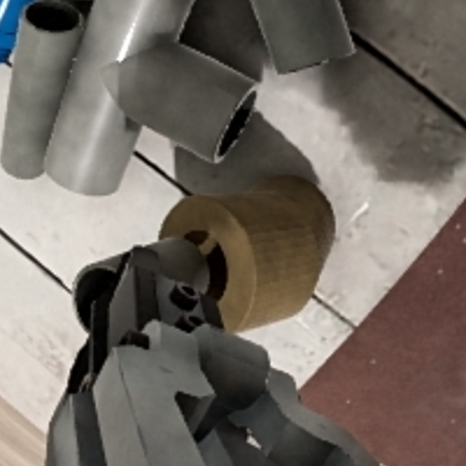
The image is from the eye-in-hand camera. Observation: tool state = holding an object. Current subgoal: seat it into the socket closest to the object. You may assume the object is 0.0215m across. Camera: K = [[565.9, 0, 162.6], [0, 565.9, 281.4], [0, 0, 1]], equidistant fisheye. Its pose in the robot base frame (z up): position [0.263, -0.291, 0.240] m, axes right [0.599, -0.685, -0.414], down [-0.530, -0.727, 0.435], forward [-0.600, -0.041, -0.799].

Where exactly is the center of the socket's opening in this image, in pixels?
(200, 268)
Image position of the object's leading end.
(177, 272)
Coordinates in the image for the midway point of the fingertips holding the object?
(123, 283)
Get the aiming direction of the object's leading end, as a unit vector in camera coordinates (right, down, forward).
[0.50, -0.23, 0.84]
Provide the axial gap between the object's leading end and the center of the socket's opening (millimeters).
6.8
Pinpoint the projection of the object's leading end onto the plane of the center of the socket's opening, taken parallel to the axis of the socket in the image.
(194, 268)
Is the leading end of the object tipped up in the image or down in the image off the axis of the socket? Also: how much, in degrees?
7.2 degrees up
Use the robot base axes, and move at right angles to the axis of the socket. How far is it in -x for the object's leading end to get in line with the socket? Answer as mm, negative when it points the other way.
-2.3
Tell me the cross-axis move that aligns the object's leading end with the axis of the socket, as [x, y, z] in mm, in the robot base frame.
[2.3, -1.0, 1.0]
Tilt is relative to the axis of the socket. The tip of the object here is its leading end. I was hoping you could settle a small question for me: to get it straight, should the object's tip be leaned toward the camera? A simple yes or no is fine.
Yes
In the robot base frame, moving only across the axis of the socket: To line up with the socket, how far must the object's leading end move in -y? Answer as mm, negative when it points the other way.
+1.0
